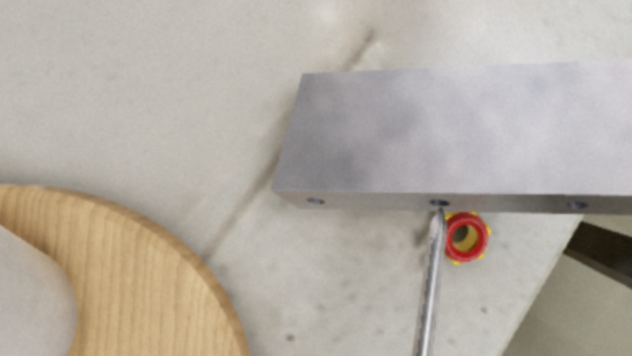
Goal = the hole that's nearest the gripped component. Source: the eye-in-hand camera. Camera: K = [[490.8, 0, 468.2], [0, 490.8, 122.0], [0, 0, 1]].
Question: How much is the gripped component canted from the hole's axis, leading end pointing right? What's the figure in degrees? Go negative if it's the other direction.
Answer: +1.3

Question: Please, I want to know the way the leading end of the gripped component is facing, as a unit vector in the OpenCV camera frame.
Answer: [0.10, -0.90, 0.43]

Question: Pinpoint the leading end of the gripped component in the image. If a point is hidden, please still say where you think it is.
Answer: (441, 208)

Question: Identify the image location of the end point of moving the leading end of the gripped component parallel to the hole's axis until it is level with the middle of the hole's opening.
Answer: (441, 199)

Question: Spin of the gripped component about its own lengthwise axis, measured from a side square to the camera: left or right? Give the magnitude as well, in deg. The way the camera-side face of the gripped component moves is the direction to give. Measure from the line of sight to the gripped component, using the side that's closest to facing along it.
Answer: Unclear from this view: probably between 41.0° left and 2.0° right. A closer look or another angle would help.

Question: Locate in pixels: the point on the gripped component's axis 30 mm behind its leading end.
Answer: (428, 307)

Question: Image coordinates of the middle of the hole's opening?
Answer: (439, 203)

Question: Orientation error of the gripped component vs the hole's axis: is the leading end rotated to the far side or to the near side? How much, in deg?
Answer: near side, 1.1°

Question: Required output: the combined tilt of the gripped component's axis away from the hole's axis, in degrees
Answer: 1.7°
